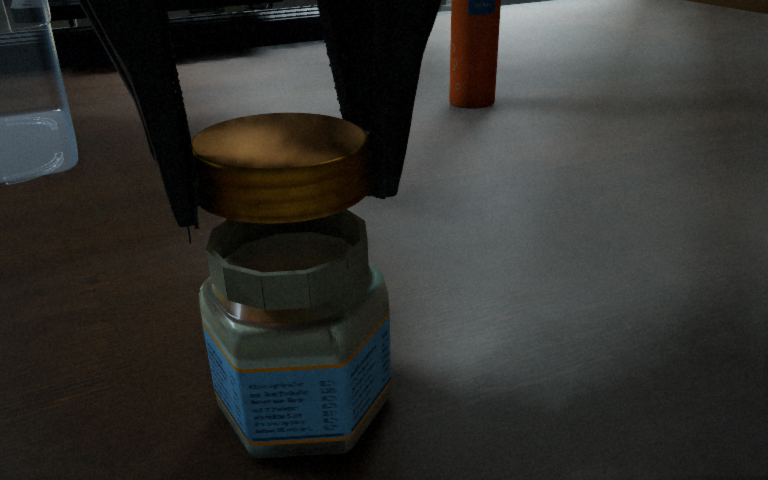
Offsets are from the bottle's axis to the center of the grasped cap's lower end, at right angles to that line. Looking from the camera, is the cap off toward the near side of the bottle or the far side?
Far side

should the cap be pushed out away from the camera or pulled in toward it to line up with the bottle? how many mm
pulled in toward the camera, 11.6 mm

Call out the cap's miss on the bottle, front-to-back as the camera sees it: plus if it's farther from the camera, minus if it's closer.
+11.6 mm
